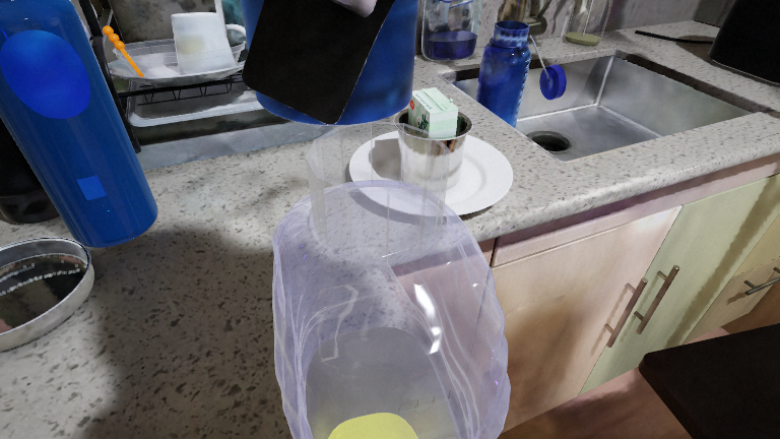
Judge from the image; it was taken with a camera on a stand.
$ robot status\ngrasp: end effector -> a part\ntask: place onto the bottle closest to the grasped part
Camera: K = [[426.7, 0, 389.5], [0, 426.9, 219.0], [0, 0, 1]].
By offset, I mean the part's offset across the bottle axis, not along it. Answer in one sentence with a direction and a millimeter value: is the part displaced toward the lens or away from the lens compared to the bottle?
It is displaced 19 mm away from the lens.
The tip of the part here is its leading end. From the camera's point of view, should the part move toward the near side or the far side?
Toward the near side.
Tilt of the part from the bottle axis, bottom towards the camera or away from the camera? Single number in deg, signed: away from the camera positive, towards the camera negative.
-1.3
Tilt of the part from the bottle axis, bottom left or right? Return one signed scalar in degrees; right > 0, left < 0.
-0.7
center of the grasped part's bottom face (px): (335, 95)
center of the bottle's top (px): (379, 152)
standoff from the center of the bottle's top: 7 mm
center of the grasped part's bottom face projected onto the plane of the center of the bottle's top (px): (337, 119)
